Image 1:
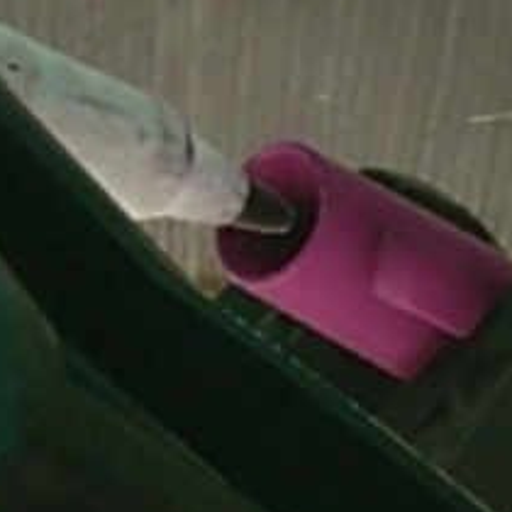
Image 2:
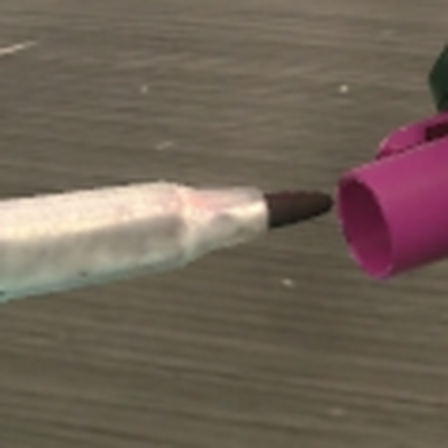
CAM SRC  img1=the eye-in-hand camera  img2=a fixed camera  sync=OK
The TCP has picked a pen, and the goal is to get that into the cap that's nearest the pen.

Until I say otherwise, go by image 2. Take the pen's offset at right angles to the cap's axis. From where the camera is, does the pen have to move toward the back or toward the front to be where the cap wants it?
front

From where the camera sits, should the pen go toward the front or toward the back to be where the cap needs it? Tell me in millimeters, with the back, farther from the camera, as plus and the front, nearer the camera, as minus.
-1.5 mm

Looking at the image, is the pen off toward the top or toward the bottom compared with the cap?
It's off toward the top of the image.

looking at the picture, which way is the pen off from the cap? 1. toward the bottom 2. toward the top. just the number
2

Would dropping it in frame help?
Yes

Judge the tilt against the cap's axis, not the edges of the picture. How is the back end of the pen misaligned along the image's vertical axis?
Tilted up

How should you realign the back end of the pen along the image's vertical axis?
Tilt it down
